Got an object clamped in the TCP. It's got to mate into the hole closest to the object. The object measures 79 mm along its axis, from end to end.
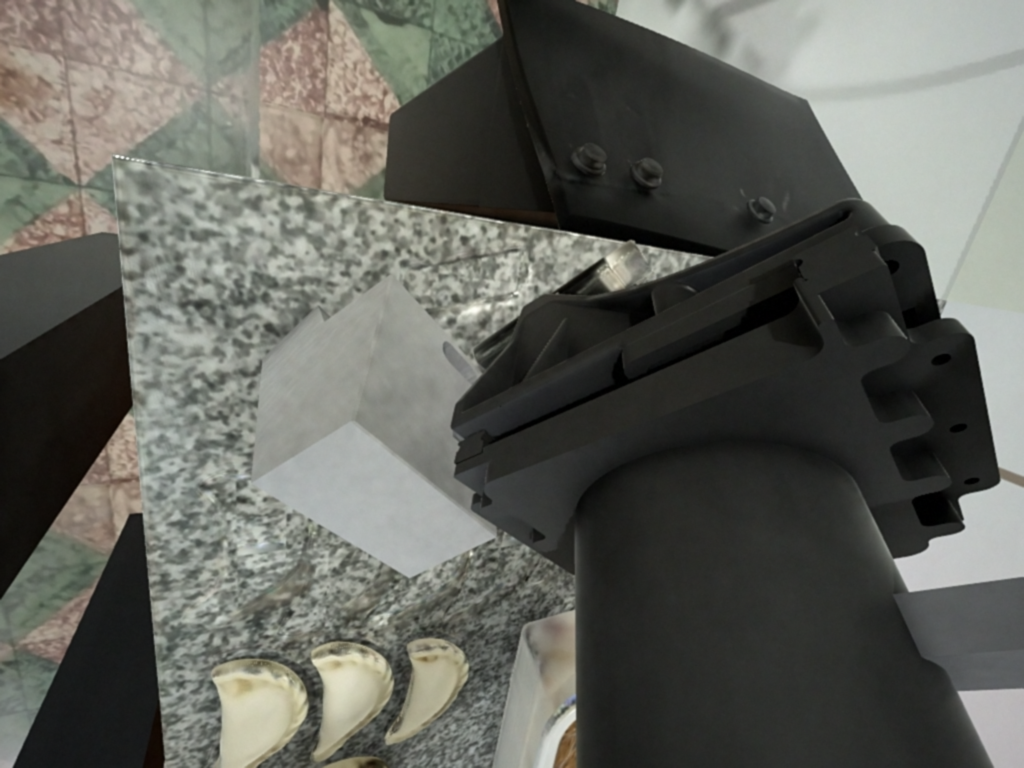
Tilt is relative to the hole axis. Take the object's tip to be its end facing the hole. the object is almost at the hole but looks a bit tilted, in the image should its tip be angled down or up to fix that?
its tip should be angled up.

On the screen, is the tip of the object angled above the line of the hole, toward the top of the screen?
No

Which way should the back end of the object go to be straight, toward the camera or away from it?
Away from the camera, by 6°.

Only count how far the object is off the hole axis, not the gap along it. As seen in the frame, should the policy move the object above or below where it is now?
Above

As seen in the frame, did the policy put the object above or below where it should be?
Below

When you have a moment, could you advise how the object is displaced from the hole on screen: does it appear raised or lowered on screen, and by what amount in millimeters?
Lowered, 7.6 mm

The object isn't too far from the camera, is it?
No, it isn't.

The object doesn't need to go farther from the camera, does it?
Yes, it does.

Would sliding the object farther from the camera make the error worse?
No
